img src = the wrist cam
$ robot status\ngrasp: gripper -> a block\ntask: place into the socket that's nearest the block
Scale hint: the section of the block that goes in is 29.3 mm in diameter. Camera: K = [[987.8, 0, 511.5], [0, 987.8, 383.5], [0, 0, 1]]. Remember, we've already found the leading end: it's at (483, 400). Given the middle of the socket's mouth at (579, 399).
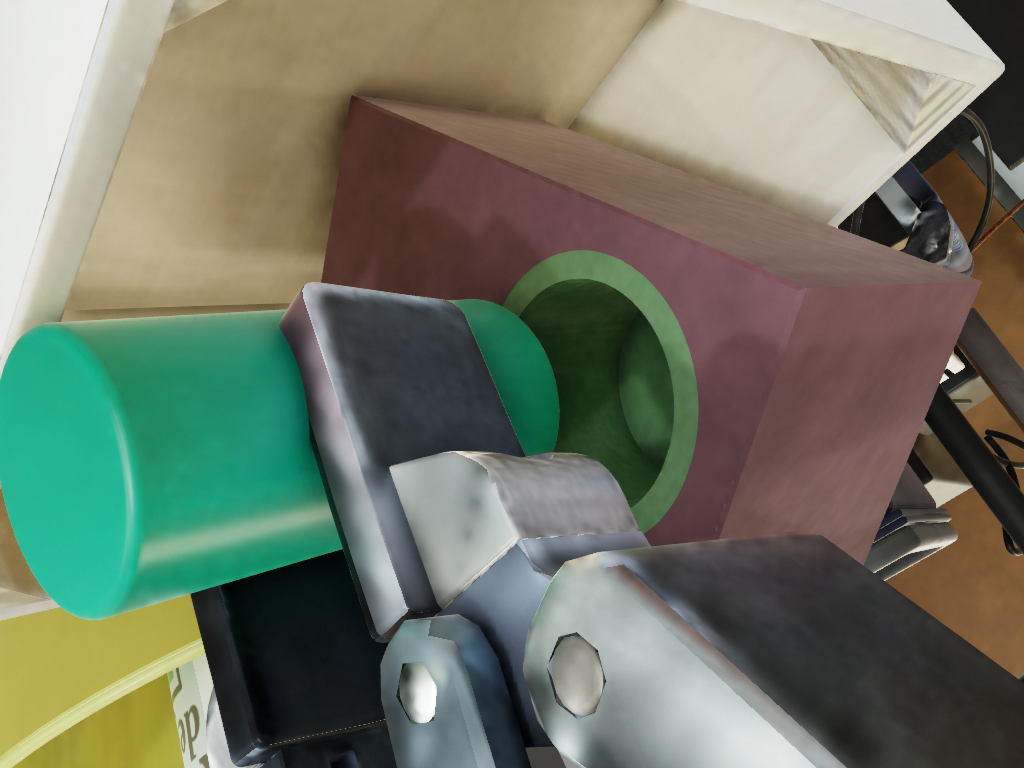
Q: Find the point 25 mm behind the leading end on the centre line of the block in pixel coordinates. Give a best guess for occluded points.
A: (345, 428)
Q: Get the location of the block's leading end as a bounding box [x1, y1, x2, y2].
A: [413, 299, 563, 500]
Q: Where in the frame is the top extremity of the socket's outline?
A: (563, 280)
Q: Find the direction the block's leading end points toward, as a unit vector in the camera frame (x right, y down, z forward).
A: [0.66, -0.12, 0.74]
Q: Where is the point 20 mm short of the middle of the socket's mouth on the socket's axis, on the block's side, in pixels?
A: (470, 414)
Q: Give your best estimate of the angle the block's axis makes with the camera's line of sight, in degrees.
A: 44
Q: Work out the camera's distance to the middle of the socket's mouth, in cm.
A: 13.9 cm
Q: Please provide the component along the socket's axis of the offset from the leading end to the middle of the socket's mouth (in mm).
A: 9.7
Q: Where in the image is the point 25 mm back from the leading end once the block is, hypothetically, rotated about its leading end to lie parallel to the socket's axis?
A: (331, 419)
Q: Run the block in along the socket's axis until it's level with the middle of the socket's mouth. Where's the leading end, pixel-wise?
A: (533, 394)
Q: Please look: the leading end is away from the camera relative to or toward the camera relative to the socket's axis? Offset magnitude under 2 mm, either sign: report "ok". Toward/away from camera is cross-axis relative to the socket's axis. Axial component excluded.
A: Away
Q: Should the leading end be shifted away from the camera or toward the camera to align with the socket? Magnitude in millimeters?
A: 9.4 mm toward
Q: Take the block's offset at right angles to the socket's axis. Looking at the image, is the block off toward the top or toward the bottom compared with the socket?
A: It's off toward the top of the image.
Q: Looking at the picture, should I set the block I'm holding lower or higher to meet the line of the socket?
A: lower
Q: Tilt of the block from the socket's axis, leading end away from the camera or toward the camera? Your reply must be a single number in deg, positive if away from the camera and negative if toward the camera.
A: +6
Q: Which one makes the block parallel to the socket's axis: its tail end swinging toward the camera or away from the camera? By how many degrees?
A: 6° away
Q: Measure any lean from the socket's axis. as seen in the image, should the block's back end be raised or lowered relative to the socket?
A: it should be raised.
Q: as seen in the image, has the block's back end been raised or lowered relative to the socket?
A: it's been lowered.
